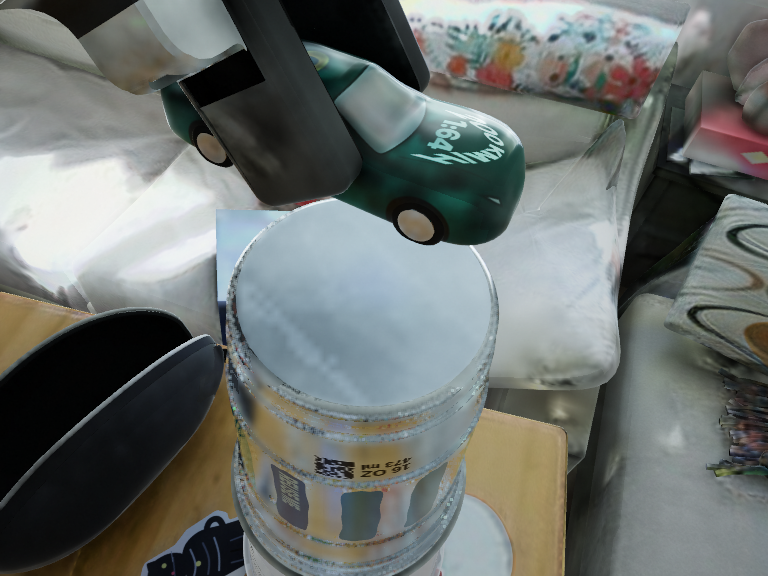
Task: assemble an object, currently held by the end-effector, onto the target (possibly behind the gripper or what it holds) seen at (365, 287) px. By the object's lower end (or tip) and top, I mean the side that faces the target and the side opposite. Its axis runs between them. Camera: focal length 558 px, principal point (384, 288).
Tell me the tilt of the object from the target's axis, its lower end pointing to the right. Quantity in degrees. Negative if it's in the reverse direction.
1

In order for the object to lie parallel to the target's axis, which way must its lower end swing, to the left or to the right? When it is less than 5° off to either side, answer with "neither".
neither

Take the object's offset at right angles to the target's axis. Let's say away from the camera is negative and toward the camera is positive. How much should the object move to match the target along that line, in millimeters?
+7.4 mm

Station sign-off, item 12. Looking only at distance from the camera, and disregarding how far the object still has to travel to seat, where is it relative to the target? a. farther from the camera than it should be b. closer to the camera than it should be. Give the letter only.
a

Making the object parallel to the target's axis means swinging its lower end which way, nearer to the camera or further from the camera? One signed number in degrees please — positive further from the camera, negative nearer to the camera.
2

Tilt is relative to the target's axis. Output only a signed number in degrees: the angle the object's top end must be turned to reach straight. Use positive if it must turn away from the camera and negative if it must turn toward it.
-2

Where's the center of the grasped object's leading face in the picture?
(340, 161)

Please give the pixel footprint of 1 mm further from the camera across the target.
3.3

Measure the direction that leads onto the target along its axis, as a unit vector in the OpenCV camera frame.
[-0.07, 0.60, 0.80]

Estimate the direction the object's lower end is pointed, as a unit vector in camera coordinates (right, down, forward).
[-0.06, 0.62, 0.78]

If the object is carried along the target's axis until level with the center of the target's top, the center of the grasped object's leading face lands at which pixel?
(338, 262)

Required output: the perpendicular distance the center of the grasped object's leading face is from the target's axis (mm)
10.0 mm
